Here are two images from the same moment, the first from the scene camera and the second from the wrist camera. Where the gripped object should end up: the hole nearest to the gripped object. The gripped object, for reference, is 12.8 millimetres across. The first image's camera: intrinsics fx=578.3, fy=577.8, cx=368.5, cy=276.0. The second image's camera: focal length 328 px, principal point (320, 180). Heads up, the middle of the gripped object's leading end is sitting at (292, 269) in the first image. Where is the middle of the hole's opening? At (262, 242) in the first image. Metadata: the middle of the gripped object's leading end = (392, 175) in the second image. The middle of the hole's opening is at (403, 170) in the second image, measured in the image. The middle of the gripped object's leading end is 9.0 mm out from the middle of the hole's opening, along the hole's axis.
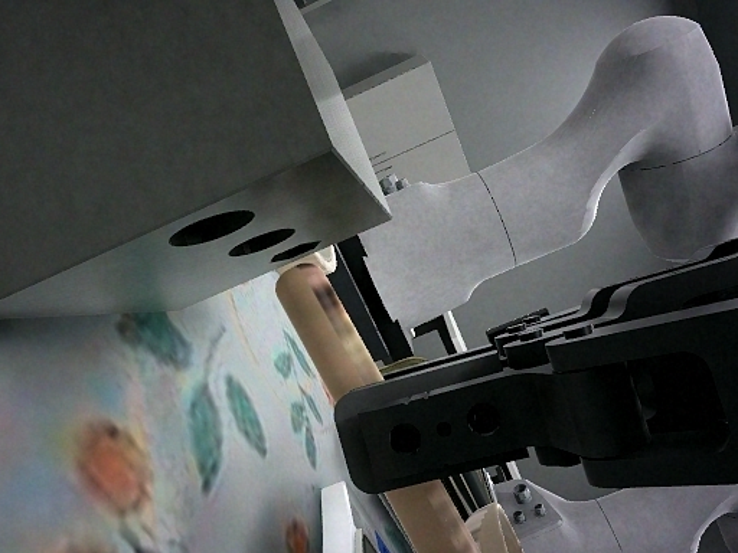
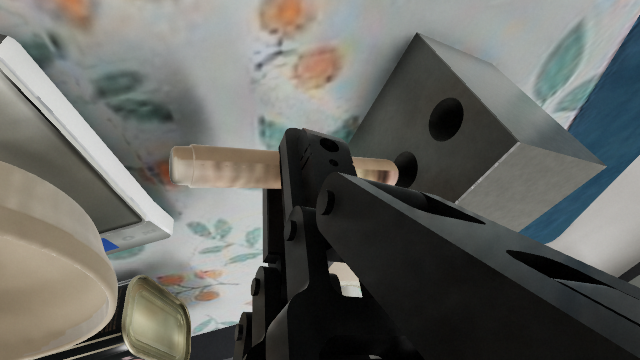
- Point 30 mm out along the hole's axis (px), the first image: (306, 356)
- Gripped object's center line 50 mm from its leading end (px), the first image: (394, 453)
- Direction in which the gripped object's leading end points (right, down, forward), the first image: [-0.49, -0.86, 0.12]
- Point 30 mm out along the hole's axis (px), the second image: (346, 160)
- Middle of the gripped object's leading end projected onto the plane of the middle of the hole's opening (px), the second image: (408, 177)
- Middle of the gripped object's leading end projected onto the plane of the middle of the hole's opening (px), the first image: (278, 235)
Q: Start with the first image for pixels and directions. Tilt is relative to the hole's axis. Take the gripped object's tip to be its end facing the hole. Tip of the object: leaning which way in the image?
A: Left
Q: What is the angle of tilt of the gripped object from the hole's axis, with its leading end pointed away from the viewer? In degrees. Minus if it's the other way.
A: 2.4
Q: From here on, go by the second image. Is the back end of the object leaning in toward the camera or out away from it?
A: toward
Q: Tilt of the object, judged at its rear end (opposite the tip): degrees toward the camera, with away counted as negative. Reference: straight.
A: 6.2°
